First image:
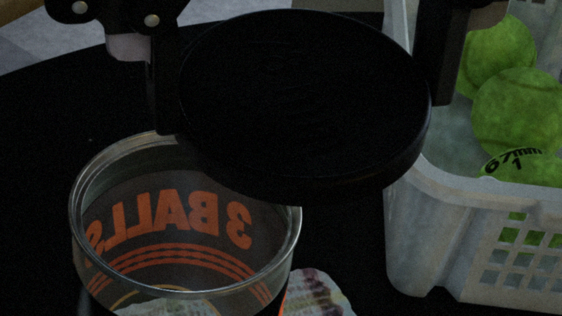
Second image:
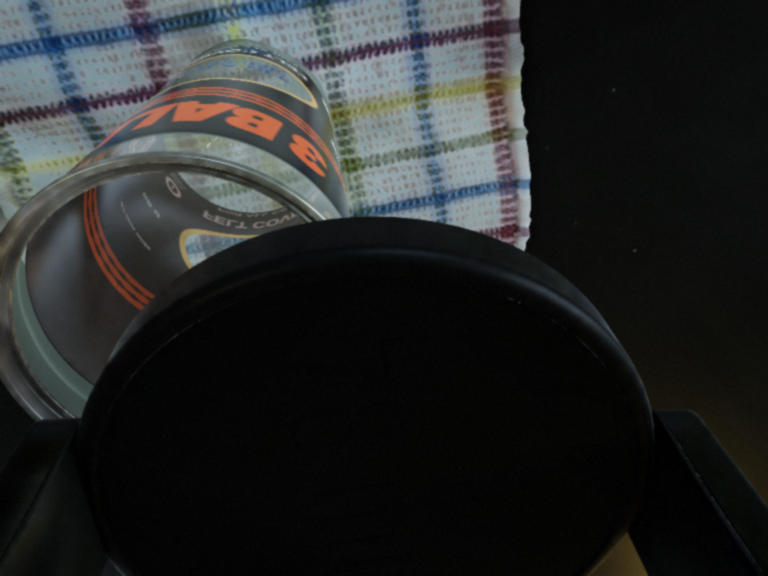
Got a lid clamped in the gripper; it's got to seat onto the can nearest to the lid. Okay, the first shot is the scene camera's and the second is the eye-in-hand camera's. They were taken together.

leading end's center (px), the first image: (298, 110)
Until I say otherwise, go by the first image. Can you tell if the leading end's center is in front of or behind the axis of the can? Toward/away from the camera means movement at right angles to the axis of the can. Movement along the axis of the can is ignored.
behind
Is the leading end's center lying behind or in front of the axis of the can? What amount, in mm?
behind, 9.7 mm
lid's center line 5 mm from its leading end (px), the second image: (371, 481)
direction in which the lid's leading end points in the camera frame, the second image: [-0.06, -0.51, 0.86]
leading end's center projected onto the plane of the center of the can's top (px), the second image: (351, 327)
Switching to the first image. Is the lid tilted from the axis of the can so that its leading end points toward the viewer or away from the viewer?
away
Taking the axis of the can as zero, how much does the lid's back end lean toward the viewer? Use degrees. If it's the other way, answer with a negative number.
4
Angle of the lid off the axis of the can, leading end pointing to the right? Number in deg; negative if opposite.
3
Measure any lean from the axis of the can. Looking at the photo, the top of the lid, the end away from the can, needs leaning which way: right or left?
right
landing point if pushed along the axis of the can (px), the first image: (284, 194)
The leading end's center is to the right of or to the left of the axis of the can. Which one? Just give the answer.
right
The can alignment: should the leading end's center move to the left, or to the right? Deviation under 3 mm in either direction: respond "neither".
left
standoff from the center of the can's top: 36.7 mm
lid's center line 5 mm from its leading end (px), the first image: (300, 98)
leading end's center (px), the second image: (369, 455)
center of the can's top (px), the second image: (187, 340)
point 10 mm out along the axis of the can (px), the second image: (178, 370)
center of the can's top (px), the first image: (186, 204)
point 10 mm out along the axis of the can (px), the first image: (188, 181)
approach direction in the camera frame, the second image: [-0.12, -0.47, 0.88]
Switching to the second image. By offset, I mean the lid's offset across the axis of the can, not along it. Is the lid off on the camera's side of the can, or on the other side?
the camera's side
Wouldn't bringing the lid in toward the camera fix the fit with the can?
No
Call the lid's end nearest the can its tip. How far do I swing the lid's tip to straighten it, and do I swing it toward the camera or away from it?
3°, away from the camera
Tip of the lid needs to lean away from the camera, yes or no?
Yes
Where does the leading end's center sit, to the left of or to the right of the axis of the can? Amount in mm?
right, 32.2 mm
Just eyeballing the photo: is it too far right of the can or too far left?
It's too far right.
